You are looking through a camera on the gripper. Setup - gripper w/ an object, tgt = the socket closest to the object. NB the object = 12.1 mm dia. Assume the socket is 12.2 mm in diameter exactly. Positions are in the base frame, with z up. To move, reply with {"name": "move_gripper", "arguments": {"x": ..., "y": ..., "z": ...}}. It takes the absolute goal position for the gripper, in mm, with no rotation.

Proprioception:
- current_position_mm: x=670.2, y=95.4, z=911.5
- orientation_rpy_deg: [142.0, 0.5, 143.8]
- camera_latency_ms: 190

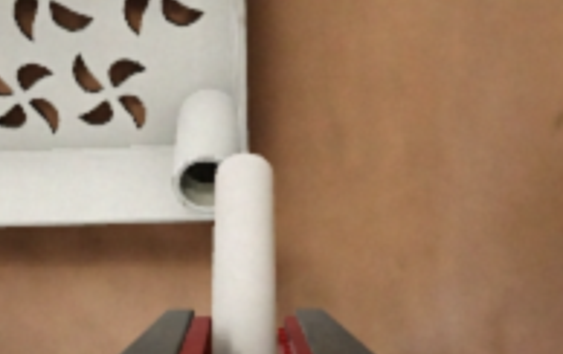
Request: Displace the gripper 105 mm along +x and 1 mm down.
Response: {"name": "move_gripper", "arguments": {"x": 775.2, "y": 95.4, "z": 910.5}}
